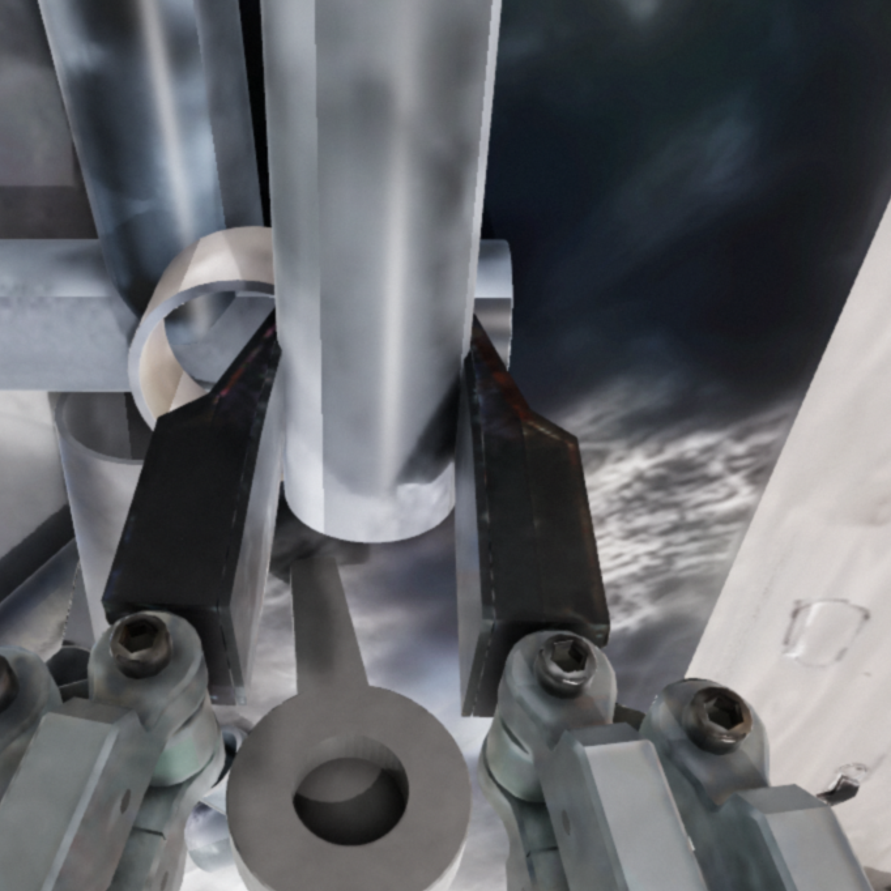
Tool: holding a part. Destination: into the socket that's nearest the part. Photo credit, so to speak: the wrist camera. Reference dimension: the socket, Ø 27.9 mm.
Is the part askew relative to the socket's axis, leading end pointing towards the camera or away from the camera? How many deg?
towards, 7.9°
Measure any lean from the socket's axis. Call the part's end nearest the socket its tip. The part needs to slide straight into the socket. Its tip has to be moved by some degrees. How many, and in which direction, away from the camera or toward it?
7.9 degrees, away from the camera.
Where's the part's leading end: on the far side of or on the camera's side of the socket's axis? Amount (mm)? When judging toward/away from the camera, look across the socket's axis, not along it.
camera's side, 1.8 mm
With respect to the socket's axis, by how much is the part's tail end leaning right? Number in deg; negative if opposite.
-2.0
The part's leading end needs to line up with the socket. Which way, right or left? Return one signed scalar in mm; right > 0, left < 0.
-0.4
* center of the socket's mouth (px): (350, 787)
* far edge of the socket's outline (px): (353, 734)
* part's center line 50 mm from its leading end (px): (377, 158)
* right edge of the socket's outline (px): (409, 790)
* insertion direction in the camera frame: [-0.05, 0.74, 0.67]
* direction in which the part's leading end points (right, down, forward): [-0.02, 0.83, 0.56]
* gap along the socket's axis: 98.1 mm
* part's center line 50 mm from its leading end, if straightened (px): (390, 178)
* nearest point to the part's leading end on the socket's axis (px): (369, 482)
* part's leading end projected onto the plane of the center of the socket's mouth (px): (351, 794)
